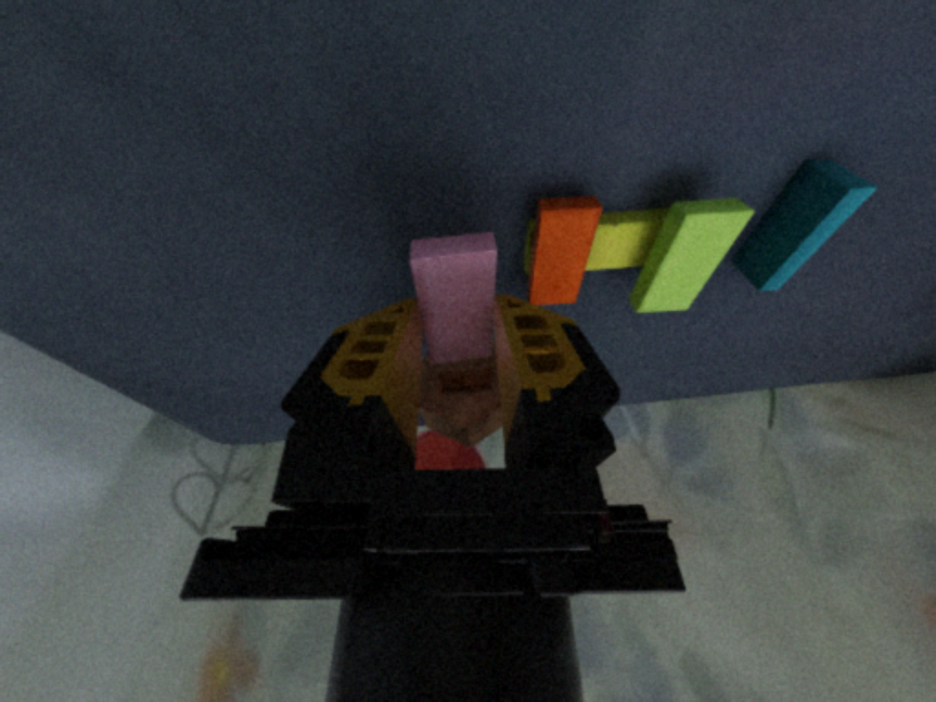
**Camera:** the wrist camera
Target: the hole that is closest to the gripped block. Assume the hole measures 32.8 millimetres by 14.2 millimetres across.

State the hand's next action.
Roll the gripped block 5° clockwise, as seen from its rear end. Then slide it straight in.
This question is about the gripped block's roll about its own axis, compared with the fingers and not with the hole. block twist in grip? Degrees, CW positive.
-8°
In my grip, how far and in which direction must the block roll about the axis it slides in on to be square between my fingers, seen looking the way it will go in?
8° clockwise
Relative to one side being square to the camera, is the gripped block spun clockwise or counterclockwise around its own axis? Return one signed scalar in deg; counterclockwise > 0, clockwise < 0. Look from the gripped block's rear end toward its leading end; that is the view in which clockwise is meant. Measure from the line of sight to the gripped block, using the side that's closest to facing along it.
4
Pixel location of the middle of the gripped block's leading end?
x=460, y=352
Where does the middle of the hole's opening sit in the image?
x=464, y=380
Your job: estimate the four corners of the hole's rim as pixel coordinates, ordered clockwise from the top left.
x=436, y=372, x=491, y=368, x=494, y=389, x=436, y=393
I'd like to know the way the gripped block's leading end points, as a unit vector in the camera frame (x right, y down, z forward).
[0.03, 0.61, 0.79]
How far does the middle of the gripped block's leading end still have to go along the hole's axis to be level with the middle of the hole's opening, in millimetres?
27.0 mm
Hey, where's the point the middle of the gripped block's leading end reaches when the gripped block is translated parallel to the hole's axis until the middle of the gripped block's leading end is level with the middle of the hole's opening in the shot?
x=464, y=379
